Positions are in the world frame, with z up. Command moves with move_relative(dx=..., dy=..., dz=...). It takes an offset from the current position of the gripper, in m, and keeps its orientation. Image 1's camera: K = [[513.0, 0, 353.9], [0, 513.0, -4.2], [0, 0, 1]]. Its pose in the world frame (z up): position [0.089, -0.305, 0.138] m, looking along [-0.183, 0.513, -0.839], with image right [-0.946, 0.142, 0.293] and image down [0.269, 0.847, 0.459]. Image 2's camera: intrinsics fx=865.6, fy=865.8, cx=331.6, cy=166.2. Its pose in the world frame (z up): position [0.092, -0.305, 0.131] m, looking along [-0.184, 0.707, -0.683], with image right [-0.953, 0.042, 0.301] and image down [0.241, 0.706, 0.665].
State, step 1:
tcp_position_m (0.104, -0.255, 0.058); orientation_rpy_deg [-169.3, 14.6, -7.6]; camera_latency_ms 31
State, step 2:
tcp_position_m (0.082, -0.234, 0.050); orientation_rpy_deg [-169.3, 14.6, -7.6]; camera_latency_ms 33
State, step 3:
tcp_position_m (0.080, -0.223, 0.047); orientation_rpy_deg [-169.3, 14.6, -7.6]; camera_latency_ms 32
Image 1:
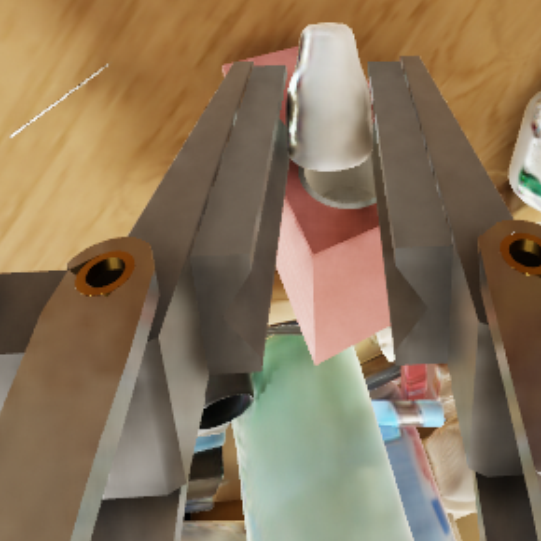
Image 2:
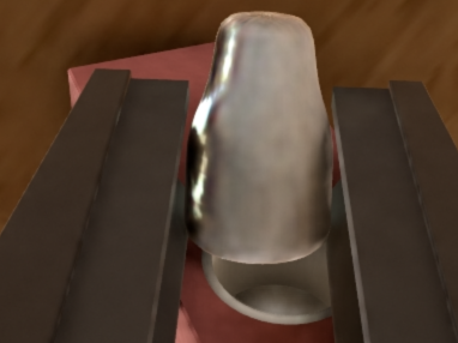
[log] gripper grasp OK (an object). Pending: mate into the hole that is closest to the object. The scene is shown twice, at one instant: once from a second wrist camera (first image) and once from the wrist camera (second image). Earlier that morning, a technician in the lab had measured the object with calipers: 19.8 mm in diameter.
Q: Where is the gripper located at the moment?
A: (0.080, -0.223, 0.047)
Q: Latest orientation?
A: [-169.3, 14.6, -7.6]
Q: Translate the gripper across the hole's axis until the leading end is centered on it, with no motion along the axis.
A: move_relative(dx=-0.004, dy=0.001, dz=0.001)
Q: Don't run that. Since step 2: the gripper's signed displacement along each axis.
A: (-0.002, 0.011, -0.003)
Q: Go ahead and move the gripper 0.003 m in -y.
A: move_relative(dx=0.000, dy=-0.003, dz=0.000)
